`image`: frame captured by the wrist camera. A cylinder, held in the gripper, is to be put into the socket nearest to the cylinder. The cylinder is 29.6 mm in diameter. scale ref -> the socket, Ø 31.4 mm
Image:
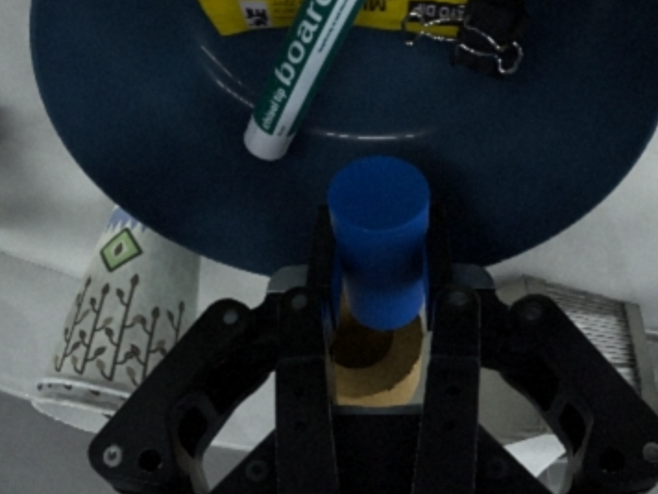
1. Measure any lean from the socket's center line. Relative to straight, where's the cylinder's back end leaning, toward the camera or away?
It's leaning away from the camera.
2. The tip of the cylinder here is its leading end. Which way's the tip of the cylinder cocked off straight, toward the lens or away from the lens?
Toward
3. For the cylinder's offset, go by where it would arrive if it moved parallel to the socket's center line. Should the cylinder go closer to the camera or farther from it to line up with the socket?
Closer
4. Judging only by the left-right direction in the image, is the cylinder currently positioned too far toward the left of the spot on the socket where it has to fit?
No
